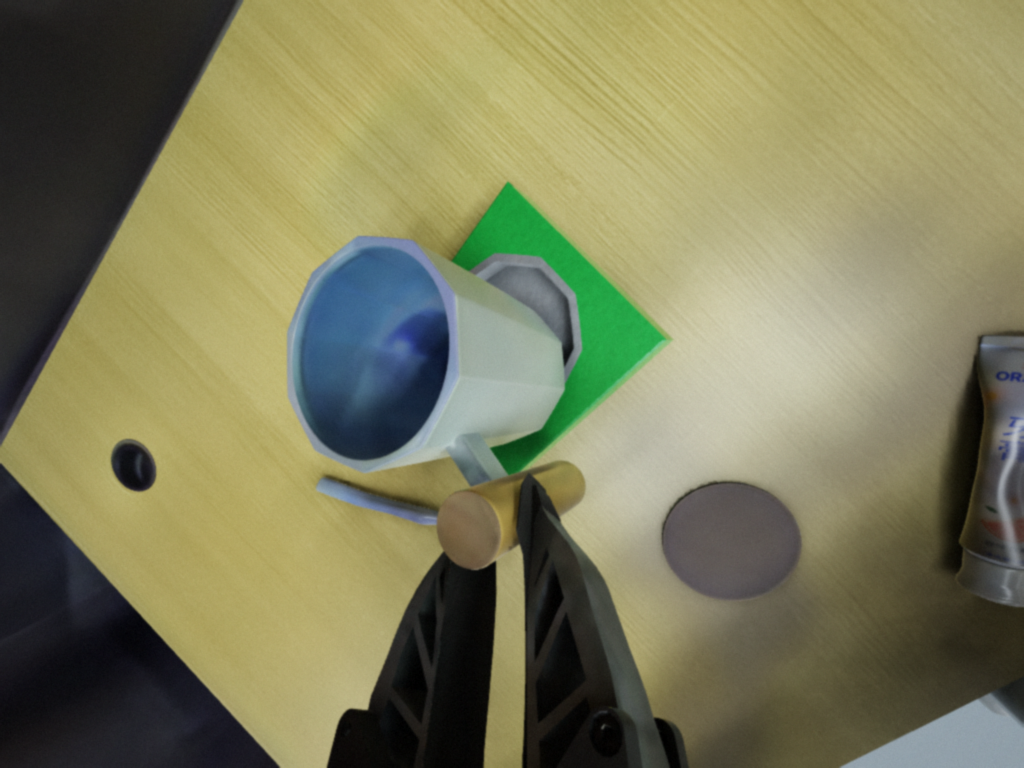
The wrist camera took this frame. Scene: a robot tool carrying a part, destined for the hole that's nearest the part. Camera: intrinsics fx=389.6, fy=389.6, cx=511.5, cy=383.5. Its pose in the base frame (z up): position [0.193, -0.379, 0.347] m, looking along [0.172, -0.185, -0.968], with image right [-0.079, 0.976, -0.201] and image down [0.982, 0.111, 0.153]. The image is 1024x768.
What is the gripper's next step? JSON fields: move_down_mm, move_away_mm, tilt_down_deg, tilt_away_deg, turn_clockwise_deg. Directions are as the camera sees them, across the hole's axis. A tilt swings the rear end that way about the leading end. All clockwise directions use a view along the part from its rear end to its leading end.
{"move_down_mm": -22.5, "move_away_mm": -0.1, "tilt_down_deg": 9, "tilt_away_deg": 3, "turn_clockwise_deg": 0}

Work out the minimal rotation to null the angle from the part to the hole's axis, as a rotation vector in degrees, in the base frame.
[1, 9, 3]

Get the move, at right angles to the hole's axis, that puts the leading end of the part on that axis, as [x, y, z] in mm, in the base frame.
[-22.1, -3.6, -1.4]

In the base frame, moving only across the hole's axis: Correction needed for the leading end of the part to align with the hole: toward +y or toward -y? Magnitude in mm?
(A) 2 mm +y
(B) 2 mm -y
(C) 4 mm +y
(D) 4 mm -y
D
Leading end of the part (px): [500, 373]
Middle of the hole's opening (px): [505, 335]
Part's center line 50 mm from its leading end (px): [450, 365]
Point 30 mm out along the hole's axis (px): [477, 334]
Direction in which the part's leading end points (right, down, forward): [0.44, 0.05, 0.89]
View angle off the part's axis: 28°
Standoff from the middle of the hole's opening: 9 mm
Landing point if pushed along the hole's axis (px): [507, 372]
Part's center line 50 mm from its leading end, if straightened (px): [447, 381]
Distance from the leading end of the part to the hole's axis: 22 mm
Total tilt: 9°
